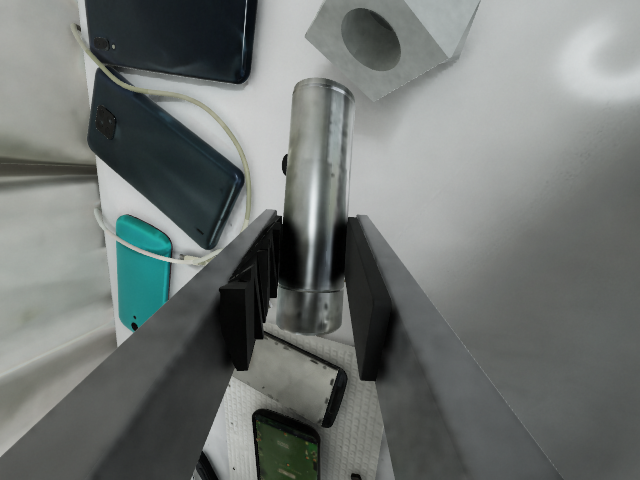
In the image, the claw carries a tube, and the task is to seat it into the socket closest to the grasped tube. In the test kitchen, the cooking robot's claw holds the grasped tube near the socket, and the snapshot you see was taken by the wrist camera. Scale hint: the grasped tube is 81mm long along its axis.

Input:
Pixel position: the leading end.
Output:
[324, 97]
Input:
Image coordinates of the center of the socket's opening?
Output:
[370, 43]
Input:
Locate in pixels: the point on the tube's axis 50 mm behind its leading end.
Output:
[312, 236]
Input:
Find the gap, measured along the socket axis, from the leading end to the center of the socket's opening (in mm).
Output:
26 mm
